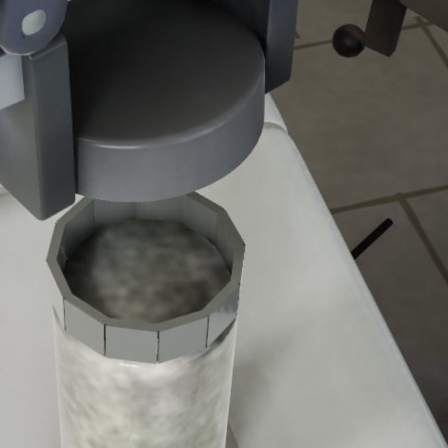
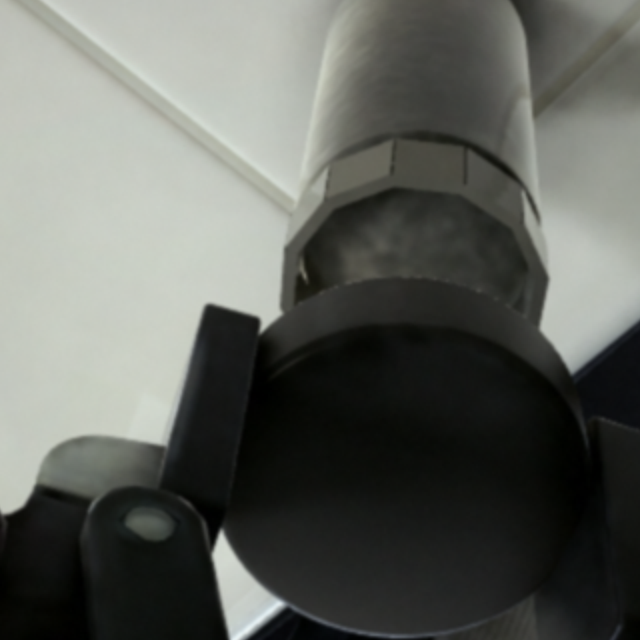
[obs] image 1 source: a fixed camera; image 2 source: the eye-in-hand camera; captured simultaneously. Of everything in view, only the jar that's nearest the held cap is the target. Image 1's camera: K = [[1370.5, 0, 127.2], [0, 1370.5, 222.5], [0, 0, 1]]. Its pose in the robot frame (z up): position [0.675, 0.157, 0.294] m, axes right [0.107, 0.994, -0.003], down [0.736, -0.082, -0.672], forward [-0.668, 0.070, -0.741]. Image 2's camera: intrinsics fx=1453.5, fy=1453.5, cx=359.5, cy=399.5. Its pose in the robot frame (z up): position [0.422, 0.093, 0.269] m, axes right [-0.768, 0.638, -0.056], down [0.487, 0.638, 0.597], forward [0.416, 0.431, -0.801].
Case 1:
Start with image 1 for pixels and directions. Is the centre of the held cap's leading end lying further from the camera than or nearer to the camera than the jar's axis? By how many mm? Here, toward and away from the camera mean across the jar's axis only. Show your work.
Image 1: leading end at [137, 117], jar at [146, 251]
Image 2: leading end at [401, 435], jar at [412, 295]
Let g be the gap along the axis, d the offset away from image 1's camera, and s the offset to the right in image 1
s ≈ -1.9 mm
In image 1 it looks 24.1 mm out along the axis: 0.66 g + 0.75 d = 24.1
In image 2 it looks 17.7 mm out along the axis: 0.54 g - 0.47 d + 0.7 s = 17.7
Solving: g = 35.8 mm, d = 0.6 mm
Answer: 0.6 mm further
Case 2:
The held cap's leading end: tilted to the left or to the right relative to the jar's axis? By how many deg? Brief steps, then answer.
Leading end at [137, 117]
10 mm back along its center line: [134, 72]
If it were straight, that would be at [137, 75]
The difference has a component of 3.1 px to the left
At about 5.74 px/mm, that's 3.1 / 5.74 = 0.5 mm
Its rear end leans asin(0.5 / 10) = 3° that way, so its leading end points to the right
Answer: 3° right
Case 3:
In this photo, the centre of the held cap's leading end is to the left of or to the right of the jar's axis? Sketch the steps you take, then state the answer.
Leading end at [137, 117], jar at [146, 251]
Gap along the axis ≈ 36.0 mm
Pushed straight on, it lands at [136, 249]
Its miss has a component of 9.6 px to the left
Scale that way ≈ 5.03 px/mm
Offset = 9.6 / 5.03 = 1.9 mm
Answer: left
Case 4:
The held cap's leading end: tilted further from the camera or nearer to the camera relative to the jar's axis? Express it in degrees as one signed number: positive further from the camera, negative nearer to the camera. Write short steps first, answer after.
If it were straight, the held cap would be seen about 47° from end-on
It's seen about 51° from end-on
Its rear end leans 51 - 47 = 4° further from the camera, so its leading end points nearer to the camera
Answer: -4
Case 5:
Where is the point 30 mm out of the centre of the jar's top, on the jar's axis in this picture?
[147, 143]
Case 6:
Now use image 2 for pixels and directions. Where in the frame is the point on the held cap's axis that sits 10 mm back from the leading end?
[400, 481]
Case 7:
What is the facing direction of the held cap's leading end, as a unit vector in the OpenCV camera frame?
[0.03, -0.53, 0.85]
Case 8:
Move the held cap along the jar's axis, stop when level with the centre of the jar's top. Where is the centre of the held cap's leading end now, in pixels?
[409, 283]
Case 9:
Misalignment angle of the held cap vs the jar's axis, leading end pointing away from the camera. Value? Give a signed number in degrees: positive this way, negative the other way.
5
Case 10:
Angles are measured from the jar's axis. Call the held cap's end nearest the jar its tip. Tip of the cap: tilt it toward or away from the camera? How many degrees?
Toward, 5°
